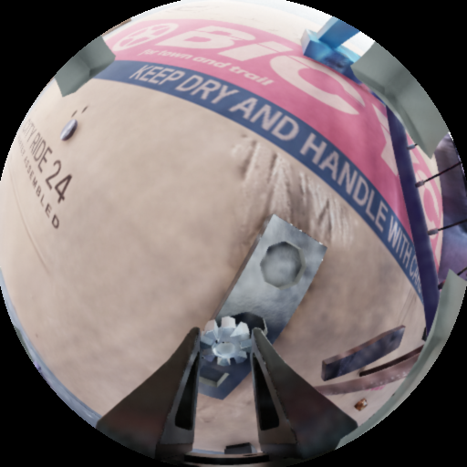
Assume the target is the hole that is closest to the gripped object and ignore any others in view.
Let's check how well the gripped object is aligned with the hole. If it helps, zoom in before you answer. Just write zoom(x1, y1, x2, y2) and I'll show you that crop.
zoom(160, 260, 300, 400)
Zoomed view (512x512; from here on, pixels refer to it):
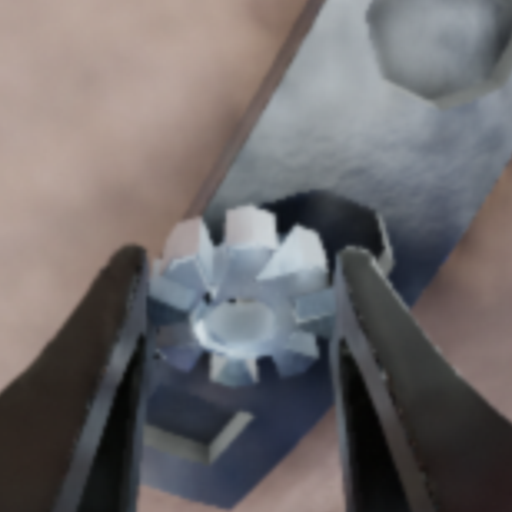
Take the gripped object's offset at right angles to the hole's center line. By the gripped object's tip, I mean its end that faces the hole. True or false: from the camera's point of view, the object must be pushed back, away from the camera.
True
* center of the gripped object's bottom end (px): (241,281)
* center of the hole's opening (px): (308,264)
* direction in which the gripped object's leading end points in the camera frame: [-0.05, 0.00, 1.00]
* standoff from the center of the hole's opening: 10 mm
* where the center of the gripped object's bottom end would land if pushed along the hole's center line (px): (240,254)
